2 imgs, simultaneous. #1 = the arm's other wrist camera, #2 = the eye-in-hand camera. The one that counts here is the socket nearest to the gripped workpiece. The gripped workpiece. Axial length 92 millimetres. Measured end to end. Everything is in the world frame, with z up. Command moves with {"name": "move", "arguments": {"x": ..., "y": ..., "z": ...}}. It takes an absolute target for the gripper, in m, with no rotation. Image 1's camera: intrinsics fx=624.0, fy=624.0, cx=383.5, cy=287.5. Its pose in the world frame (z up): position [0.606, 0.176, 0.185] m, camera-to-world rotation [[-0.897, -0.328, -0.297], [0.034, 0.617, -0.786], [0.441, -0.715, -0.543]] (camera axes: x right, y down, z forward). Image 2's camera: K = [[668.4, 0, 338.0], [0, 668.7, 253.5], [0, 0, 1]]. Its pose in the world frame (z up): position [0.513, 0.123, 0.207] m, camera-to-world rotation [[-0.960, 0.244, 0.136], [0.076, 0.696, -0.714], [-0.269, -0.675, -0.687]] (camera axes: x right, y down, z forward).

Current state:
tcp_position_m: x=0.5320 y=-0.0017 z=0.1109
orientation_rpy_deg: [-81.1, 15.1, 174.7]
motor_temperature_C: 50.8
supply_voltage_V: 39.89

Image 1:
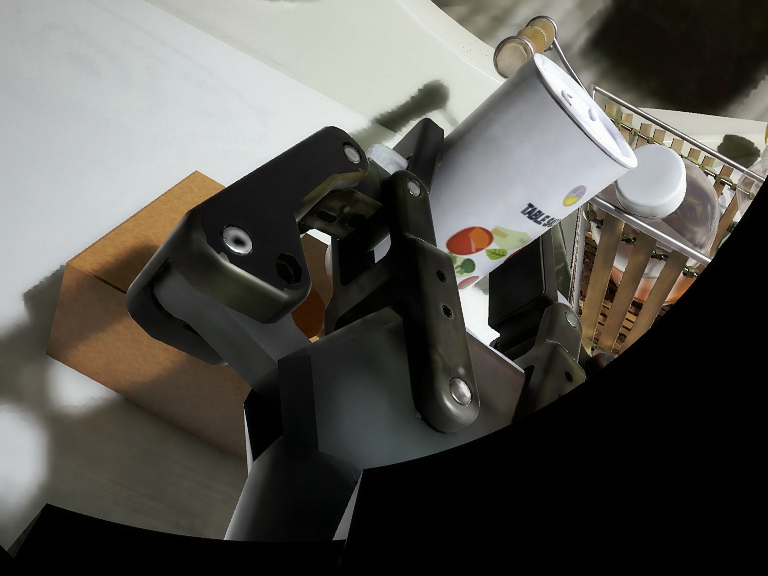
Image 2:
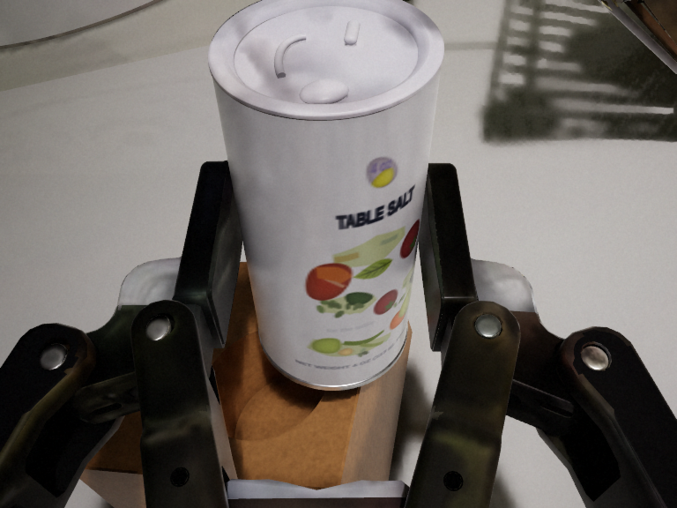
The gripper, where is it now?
x=0.5320 y=-0.0017 z=0.1109
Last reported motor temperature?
50.8 C
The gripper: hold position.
{"name": "move", "arguments": {"x": 0.5320, "y": -0.0017, "z": 0.1109}}
